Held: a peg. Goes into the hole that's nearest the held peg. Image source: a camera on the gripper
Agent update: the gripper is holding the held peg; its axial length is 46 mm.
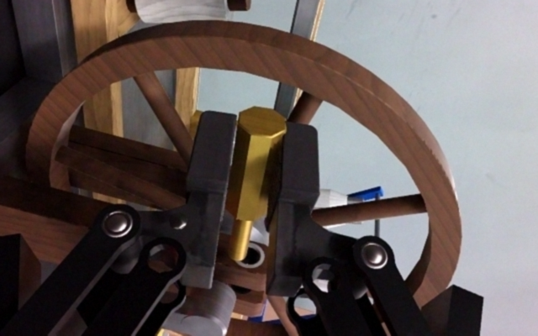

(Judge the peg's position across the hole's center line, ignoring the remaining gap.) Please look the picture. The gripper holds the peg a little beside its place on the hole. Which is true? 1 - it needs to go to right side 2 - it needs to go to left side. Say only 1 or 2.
1
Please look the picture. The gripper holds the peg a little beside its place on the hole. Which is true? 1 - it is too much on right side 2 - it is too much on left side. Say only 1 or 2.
2
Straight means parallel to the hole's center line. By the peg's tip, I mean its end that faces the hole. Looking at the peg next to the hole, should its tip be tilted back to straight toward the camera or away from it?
Its tip should be tilted back toward the camera.
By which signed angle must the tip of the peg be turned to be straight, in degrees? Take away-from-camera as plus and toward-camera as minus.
-2°
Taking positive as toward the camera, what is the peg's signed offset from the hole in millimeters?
+3.2 mm
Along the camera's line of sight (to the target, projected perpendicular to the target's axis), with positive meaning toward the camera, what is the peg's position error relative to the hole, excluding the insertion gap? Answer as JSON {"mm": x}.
{"mm": 3.2}
